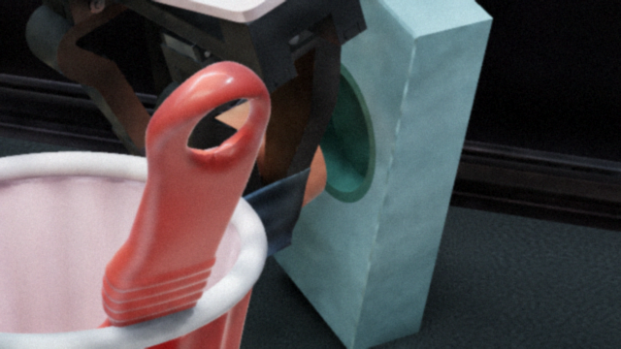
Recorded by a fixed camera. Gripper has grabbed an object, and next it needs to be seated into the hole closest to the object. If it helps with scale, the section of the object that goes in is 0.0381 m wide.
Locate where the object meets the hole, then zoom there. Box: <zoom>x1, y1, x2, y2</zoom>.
<zoom>210, 0, 470, 260</zoom>
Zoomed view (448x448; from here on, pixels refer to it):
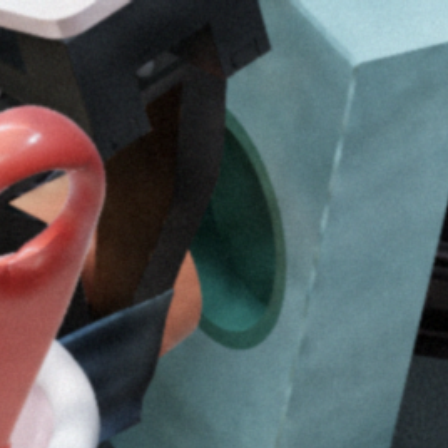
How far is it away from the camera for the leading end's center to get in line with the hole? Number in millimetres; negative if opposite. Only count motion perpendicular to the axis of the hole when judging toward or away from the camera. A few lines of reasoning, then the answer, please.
Leading end at (140, 249), hole at (213, 221)
Gap along the axis ≈ 12.7 mm
Pushed straight in, it lands at (199, 234)
Its miss has a component of 16.7 px away from the camera
Scale that way ≈ 2.65 px/mm
Offset = 16.7 / 2.65 = 6.3 mm
Final answer: -6.3
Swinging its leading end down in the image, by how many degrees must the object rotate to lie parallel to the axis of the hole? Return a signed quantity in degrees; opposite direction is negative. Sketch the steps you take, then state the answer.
Leading end at (140, 249)
10 mm back along its center line: (97, 274)
If it were straight, that would be at (93, 261)
The difference has a component of 13.0 px down in the image
At about 5.52 px/mm, that's 13.0 / 5.52 = 2.4 mm
Its rear end leans asin(2.4 / 10) = 14° that way, so its leading end points up in the image
Final answer: 14
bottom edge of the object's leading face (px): (185, 337)
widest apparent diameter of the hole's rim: 226 px
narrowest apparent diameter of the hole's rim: 110 px
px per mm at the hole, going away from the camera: 2.7
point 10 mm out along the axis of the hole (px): (166, 233)
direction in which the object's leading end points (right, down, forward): [0.77, -0.45, 0.44]
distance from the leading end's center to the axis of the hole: 6.5 mm
